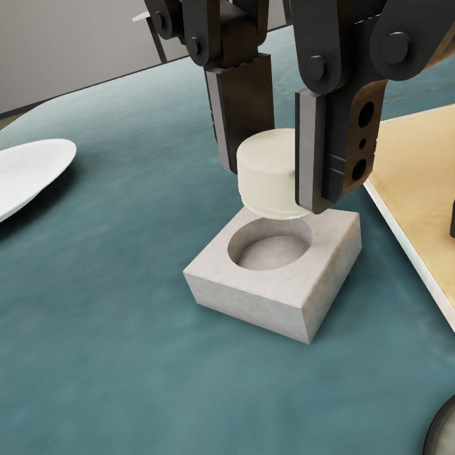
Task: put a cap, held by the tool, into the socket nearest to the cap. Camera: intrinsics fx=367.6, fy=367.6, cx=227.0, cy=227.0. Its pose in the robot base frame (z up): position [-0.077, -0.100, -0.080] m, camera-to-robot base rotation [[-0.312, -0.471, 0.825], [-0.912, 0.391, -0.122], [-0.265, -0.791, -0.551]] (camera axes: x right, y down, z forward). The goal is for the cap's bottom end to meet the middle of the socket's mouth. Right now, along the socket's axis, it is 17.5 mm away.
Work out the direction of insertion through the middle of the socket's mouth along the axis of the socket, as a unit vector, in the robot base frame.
[0.00, 0.00, -1.00]

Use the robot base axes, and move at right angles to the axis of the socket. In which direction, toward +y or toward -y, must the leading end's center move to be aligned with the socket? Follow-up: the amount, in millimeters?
+y, 9.0 mm

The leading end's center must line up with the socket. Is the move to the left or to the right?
Left

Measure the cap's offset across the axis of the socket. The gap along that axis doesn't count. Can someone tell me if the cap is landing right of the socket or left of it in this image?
It's landing right of it.

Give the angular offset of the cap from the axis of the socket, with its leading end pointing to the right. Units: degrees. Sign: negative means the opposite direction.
-8.5

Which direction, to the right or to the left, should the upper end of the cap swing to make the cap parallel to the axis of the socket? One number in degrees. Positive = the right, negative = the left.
-8.5

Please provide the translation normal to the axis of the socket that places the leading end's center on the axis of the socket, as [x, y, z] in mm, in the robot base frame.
[0.9, 9.0, 0.0]

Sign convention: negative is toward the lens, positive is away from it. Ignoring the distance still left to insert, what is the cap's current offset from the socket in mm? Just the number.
1.8

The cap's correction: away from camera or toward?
Toward the camera.

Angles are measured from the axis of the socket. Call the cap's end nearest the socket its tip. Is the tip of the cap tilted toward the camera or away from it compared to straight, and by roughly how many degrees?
Away from the camera, 4.5°

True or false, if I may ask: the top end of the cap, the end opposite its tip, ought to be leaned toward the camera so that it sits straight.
False
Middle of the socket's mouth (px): (269, 240)
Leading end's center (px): (282, 194)
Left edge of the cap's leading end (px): (241, 199)
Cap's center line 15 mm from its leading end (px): (281, 157)
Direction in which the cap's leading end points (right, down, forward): [0.12, 0.77, 0.63]
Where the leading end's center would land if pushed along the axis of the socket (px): (291, 232)
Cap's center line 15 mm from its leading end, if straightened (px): (274, 157)
